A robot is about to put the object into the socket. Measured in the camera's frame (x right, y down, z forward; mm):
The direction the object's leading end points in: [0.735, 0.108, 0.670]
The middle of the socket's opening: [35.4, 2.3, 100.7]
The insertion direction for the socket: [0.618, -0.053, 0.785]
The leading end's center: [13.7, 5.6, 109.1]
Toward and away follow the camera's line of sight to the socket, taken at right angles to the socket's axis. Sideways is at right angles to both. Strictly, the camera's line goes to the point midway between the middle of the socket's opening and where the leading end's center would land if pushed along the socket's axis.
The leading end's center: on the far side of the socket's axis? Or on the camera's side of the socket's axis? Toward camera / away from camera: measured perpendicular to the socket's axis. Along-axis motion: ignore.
far side

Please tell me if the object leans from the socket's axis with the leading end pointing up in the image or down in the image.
down

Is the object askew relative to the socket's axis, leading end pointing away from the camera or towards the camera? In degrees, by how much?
towards, 7.5°
